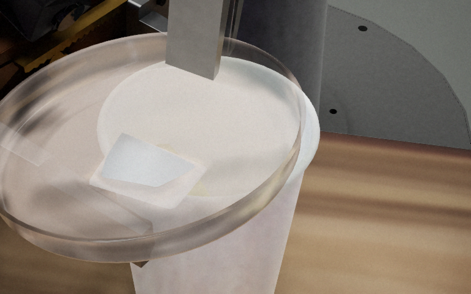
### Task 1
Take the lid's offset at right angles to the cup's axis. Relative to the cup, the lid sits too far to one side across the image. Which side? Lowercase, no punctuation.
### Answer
left
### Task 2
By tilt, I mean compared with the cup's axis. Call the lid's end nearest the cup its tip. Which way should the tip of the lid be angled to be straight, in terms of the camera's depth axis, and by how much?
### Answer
Away from the camera, 4.0°
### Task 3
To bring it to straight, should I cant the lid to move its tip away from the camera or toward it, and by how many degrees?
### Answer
Tip away from the camera, 4.0°
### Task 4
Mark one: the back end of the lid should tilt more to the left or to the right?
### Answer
right
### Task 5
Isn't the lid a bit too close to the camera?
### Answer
Yes
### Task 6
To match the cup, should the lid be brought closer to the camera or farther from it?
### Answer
Farther
